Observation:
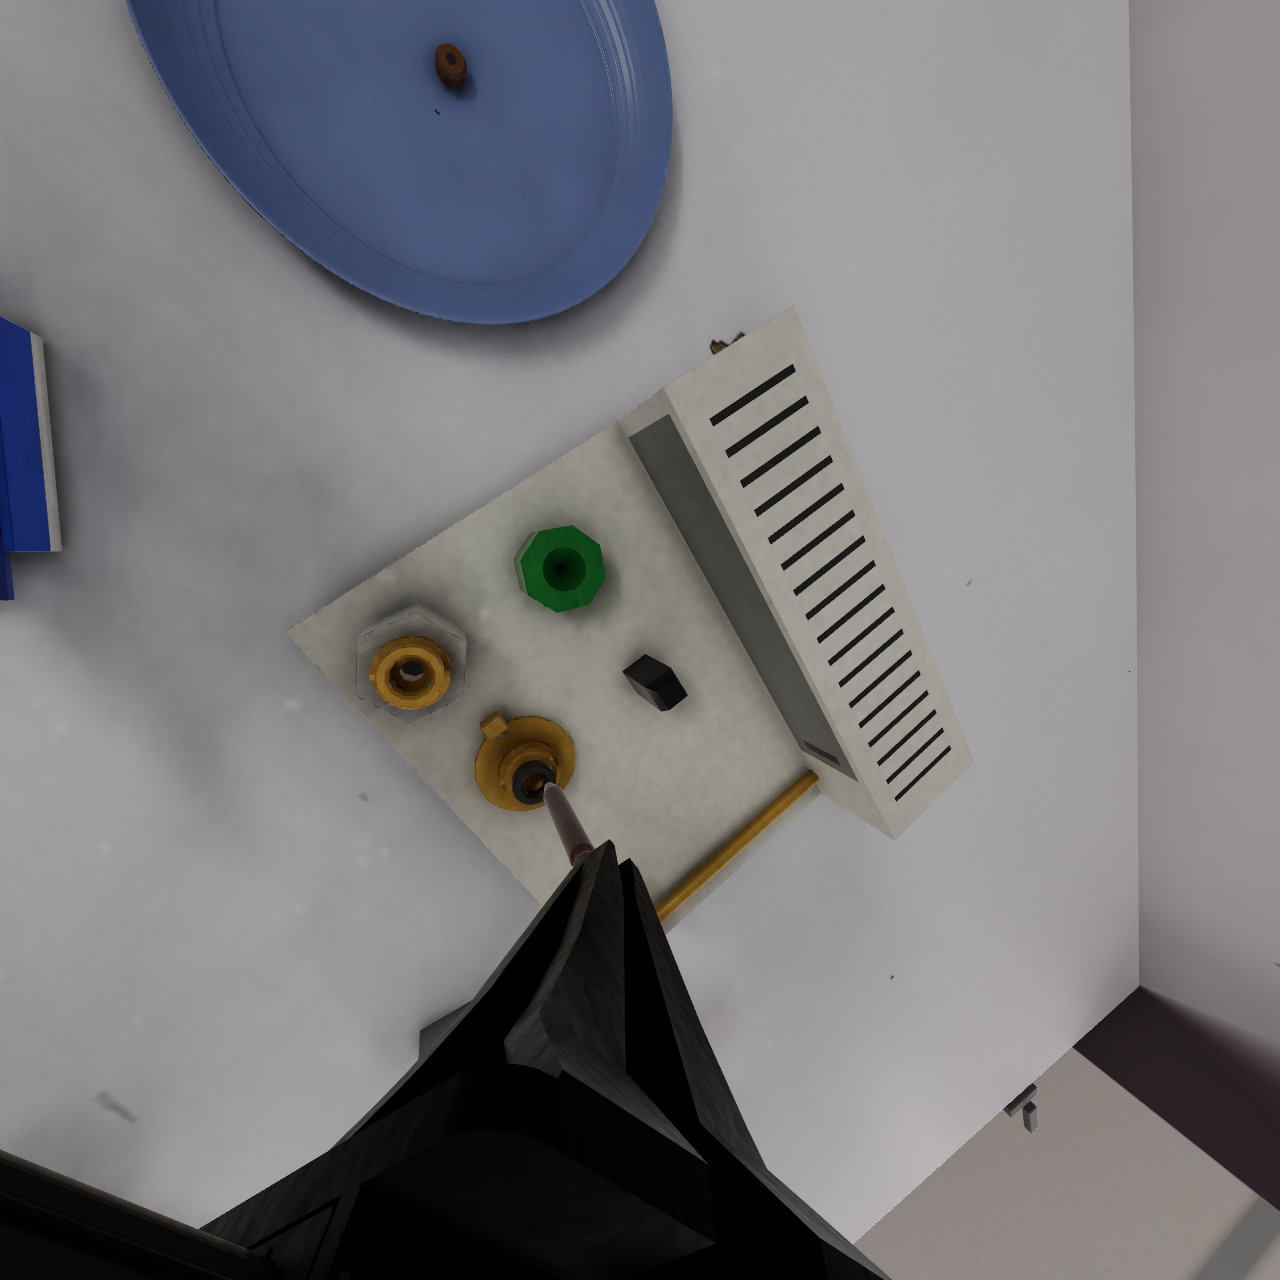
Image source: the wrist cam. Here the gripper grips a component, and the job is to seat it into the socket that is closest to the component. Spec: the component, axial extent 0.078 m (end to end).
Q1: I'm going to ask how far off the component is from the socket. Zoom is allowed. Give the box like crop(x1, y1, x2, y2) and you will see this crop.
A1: crop(510, 720, 610, 820)
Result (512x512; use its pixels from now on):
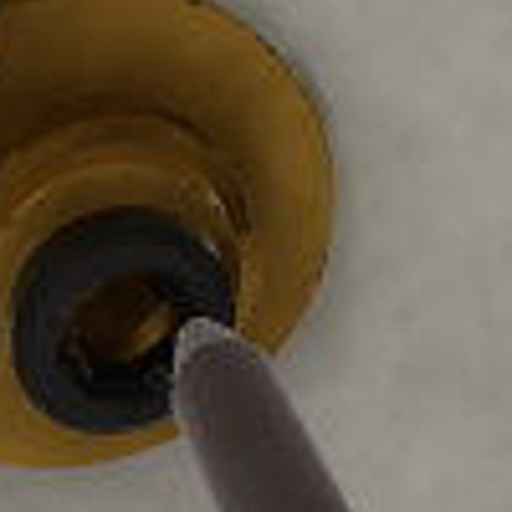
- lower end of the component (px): (199, 338)
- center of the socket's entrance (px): (128, 335)
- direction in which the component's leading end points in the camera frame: [-0.34, -0.08, 0.94]
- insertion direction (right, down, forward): [-0.36, -0.17, 0.92]
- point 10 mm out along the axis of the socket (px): (150, 392)
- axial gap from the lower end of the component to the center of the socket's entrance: 9.2 mm
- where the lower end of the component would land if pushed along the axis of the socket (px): (177, 288)
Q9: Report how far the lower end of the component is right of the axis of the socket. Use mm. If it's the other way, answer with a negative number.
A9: 4.9
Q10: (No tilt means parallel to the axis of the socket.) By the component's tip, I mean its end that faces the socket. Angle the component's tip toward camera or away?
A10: toward
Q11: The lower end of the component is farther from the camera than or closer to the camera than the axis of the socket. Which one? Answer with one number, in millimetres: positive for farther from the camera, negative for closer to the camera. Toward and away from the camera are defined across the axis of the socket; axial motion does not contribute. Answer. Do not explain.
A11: -1.9
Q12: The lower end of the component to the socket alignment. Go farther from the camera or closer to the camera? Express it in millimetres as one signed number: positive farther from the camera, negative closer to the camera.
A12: 1.9
